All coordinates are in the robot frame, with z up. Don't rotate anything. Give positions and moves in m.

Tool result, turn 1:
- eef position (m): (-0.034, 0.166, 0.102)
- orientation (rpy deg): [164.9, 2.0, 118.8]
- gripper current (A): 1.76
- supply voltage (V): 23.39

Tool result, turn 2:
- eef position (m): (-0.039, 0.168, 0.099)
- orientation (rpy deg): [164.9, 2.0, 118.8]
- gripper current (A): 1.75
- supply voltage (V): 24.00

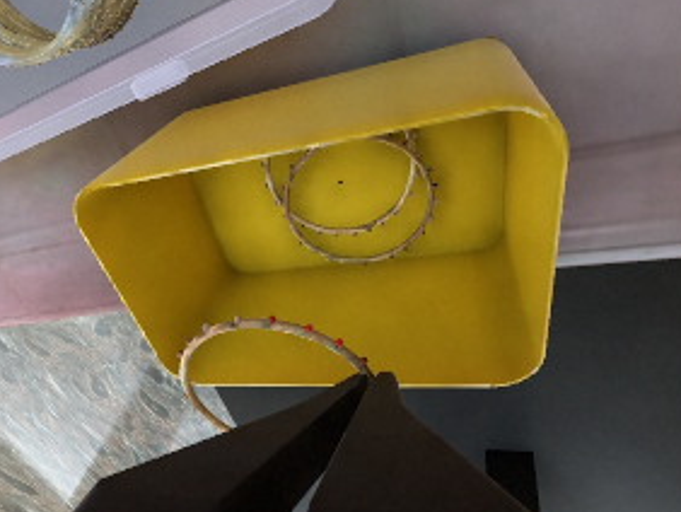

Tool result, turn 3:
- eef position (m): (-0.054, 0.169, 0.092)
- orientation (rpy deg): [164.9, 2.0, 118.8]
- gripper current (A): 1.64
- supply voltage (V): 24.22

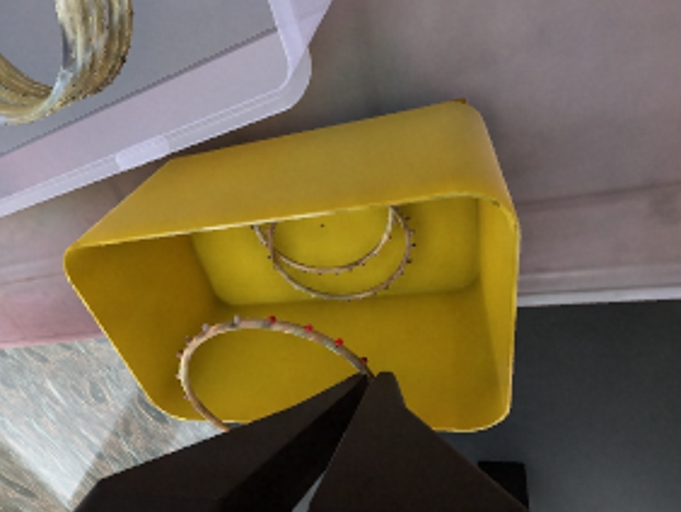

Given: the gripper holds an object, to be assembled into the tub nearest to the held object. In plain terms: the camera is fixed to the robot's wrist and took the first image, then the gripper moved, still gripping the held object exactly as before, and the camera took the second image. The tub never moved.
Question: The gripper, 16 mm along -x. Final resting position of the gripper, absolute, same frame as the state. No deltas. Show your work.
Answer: Now at (-0.054, 0.169, 0.092)
Move by (-0.016, 0.000, 0.000)
x: -0.054 - 0.016 = -0.070
y: 0.169 + 0.000 = 0.169
z: 0.092 + 0.000 = 0.092
Answer: (-0.070, 0.169, 0.092)
